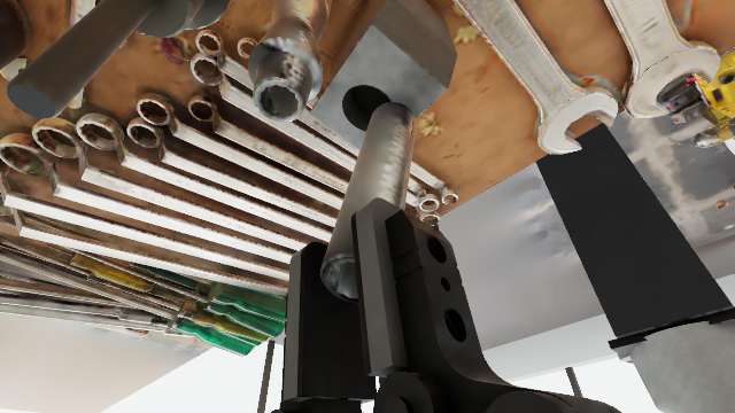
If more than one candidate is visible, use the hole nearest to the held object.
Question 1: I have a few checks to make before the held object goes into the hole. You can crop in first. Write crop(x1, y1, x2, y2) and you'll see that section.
crop(280, 40, 500, 260)
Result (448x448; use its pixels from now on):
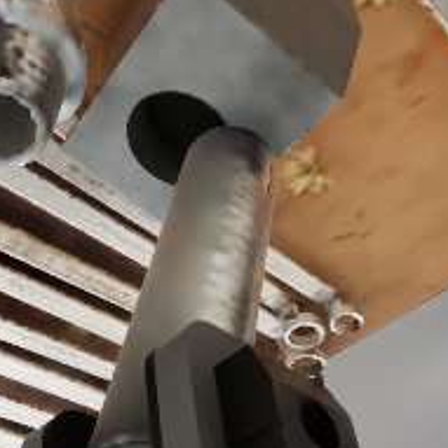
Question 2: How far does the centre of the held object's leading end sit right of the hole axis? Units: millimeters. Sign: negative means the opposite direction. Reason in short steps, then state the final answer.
Leading end at (230, 170), hole at (179, 141)
Gap along the axis ≈ 3.4 mm
Pushed straight in, it lands at (234, 161)
Its miss has a component of 58.6 px right
Scale that way ≈ 4.7 px/mm
Offset = 58.6 / 4.7 = 12.5 mm
Answer: 12.5
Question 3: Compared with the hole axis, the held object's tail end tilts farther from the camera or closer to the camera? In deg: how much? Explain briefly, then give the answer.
If it were straight, the held object would be seen about 38° from end-on
It's seen about 26° from end-on
Its tail end leans 38 - 26 = 12° closer to the camera, so its leading end points farther from the camera
Answer: Closer, 12°
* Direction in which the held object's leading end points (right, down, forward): [0.16, -0.61, 0.78]
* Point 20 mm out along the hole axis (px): (150, 198)
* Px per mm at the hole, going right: 4.7
